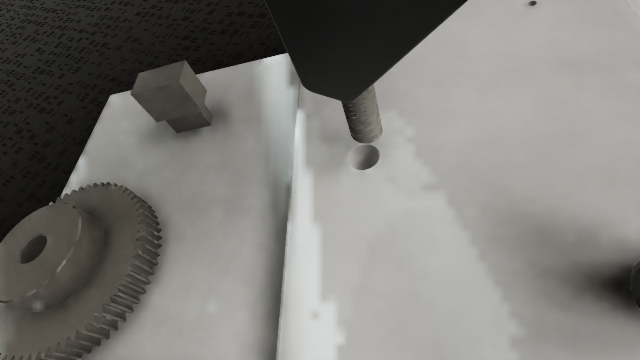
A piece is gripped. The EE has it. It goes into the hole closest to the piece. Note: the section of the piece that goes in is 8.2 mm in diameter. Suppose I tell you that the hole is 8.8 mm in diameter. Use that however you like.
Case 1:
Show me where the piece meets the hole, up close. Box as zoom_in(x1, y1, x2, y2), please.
zoom_in(320, 80, 430, 190)
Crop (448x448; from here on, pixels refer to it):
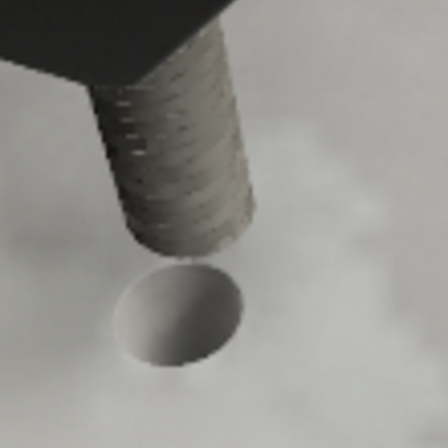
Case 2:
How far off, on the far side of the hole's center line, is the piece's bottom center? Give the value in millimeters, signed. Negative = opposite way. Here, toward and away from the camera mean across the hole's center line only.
-2
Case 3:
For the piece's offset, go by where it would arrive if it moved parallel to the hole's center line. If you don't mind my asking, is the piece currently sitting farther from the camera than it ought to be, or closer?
closer
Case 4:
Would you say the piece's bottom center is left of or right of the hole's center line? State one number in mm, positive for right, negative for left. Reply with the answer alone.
+3
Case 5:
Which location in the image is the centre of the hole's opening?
(177, 312)
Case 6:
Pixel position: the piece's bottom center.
(190, 213)
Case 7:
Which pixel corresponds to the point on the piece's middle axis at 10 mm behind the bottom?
(163, 100)
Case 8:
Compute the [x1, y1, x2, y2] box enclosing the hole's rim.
[116, 262, 240, 364]
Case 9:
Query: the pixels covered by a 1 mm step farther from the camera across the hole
11.0
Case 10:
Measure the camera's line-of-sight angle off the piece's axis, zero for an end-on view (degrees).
43°
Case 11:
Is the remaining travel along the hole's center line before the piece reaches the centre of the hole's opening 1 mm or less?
no
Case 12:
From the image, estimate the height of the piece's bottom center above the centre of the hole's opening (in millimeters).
11 mm
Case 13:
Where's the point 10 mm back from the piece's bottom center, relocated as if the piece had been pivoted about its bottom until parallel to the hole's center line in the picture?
(159, 103)
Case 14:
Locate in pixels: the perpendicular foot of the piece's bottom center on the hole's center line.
(144, 207)
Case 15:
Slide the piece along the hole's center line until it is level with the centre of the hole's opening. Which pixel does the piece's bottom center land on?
(220, 318)
